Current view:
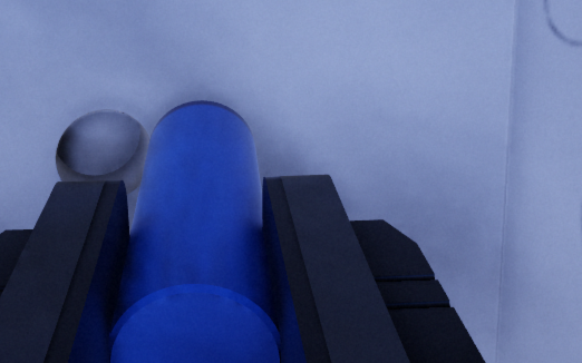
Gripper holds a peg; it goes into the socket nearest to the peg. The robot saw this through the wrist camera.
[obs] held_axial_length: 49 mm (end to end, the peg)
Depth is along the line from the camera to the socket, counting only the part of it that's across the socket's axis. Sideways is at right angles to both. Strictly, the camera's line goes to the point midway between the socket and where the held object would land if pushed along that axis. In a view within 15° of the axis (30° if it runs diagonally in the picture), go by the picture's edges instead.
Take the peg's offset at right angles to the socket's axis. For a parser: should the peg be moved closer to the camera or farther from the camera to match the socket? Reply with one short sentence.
It should be moved farther from the camera.

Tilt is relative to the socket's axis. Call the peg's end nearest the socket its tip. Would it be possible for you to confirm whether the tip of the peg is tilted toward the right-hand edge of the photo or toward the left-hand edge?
It is tilted toward the right-hand edge.

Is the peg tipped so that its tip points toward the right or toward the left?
Its tip points toward the right.

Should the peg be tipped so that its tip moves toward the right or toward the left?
Its tip should move toward the left.

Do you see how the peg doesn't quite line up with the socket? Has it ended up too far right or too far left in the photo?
It's ended up too far right.

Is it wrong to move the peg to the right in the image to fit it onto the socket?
Yes
